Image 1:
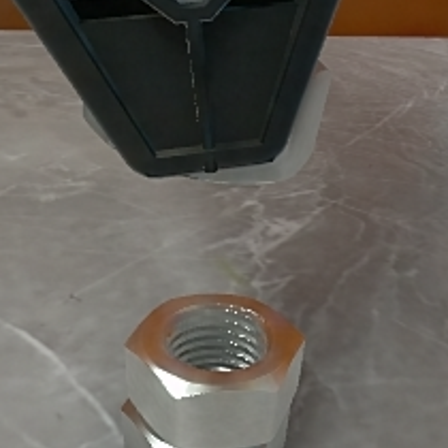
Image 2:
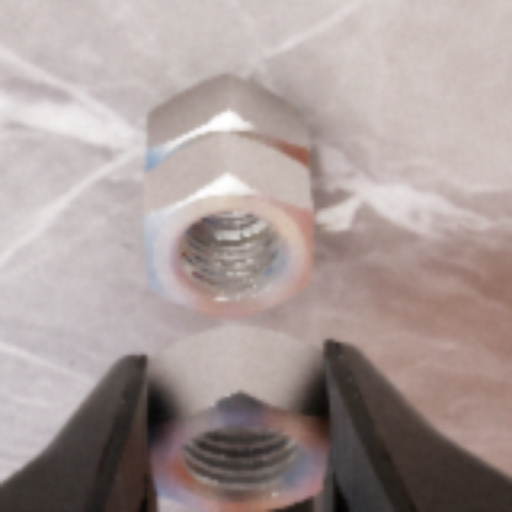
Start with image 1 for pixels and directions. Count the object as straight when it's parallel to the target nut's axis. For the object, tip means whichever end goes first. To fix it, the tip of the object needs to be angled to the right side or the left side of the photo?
It needs to be angled to the right side.
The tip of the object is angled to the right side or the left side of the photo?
It is angled to the left side.
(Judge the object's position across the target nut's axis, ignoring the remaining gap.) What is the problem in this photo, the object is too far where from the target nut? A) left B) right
A
